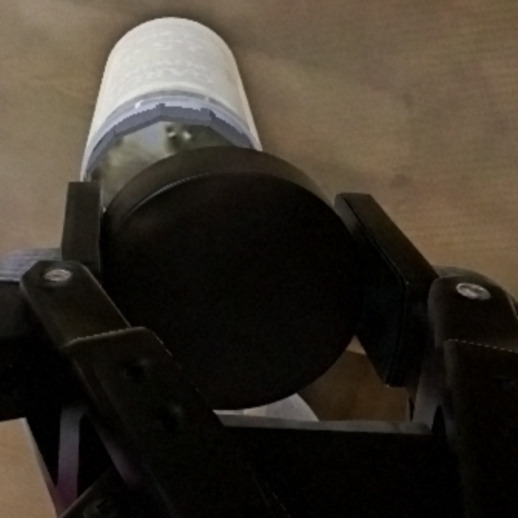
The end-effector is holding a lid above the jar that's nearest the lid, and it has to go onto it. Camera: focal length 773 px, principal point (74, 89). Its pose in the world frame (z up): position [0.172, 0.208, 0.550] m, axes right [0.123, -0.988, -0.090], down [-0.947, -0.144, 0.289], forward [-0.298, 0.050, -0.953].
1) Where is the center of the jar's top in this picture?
(174, 204)
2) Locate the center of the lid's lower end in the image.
(218, 262)
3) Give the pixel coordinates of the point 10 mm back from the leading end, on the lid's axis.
(226, 288)
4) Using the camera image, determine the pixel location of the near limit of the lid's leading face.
(204, 143)
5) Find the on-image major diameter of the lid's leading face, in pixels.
255 px
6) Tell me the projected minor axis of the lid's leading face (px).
224 px
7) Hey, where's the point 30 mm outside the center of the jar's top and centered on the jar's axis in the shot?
(179, 265)
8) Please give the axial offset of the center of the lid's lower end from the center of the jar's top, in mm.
32.2 mm
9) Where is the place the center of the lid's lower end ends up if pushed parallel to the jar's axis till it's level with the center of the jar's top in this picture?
(206, 196)
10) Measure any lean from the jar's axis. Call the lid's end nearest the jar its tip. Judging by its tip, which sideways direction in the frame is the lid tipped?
Left
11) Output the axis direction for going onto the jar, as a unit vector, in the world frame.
[0.00, 0.00, -1.00]
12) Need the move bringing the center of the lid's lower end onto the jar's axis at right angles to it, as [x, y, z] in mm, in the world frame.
[-3.2, 7.3, 0.0]
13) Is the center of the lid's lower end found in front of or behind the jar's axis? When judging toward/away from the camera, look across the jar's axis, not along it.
in front
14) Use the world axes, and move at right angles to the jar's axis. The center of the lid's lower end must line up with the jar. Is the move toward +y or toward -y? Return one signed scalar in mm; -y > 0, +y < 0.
-7.3
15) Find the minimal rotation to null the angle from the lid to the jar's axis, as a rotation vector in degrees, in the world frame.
[-4, -1, 0]
